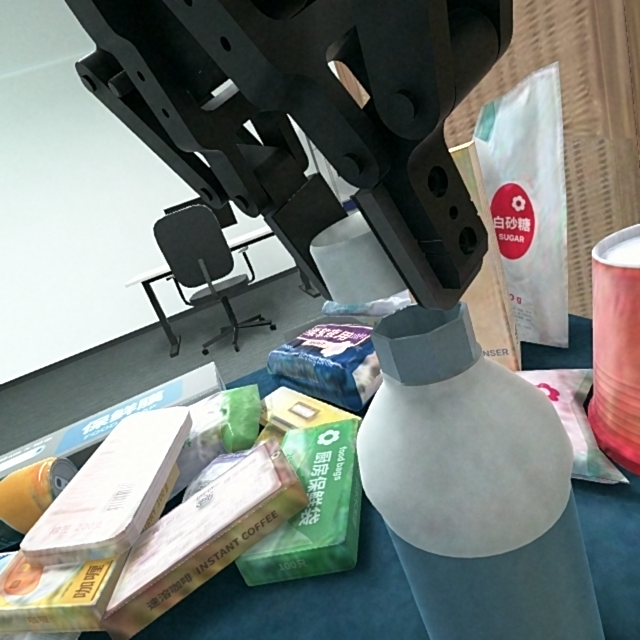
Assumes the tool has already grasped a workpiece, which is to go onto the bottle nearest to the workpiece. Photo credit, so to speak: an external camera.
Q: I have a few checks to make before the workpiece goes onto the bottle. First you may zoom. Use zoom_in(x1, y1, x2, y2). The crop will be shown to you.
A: zoom_in(300, 170, 550, 420)
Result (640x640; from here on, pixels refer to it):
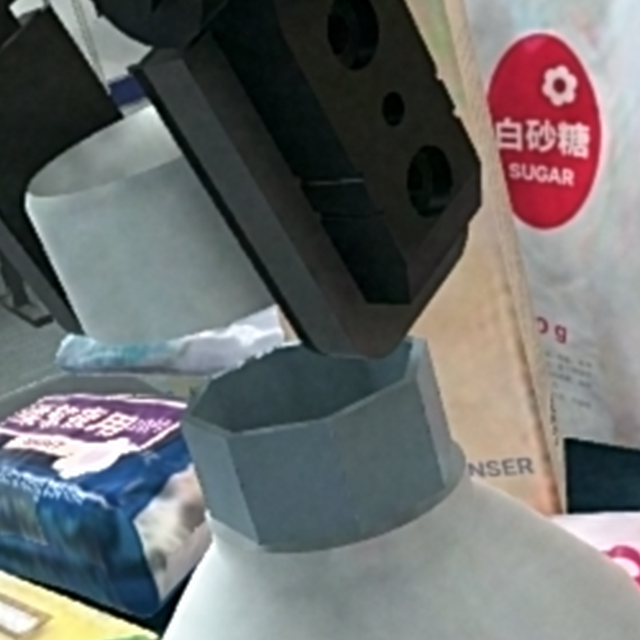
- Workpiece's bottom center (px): x=225, y=265
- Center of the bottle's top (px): x=299, y=379
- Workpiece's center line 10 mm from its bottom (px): x=194, y=186
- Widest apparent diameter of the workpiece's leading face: 320 px
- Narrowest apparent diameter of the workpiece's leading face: 99 px
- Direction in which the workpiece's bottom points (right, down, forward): [0.41, 0.85, 0.34]
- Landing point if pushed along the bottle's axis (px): x=264, y=392
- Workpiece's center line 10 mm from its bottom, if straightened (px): x=200, y=182
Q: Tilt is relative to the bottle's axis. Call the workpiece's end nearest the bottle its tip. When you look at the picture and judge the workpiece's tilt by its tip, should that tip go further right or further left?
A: The tip should go further left.
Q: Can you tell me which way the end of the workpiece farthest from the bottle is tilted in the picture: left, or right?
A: Left
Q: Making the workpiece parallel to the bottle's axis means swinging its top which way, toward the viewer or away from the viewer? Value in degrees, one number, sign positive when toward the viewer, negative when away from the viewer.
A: -5
